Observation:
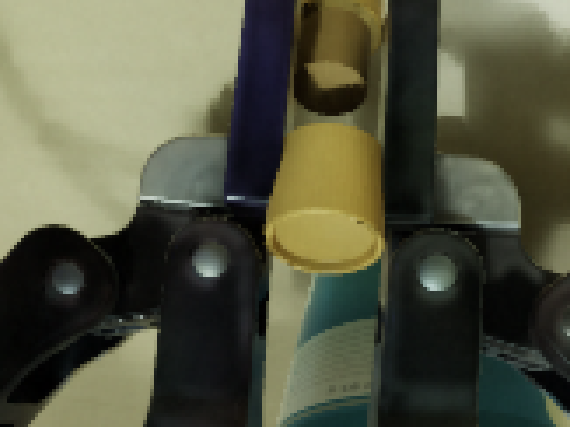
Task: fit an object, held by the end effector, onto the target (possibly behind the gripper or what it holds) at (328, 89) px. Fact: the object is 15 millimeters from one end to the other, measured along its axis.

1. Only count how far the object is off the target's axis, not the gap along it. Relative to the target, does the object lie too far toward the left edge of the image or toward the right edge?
It lies too far toward the right edge.

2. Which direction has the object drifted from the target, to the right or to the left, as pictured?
It has drifted to the right.

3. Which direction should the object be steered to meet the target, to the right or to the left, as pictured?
It should be steered to the left.
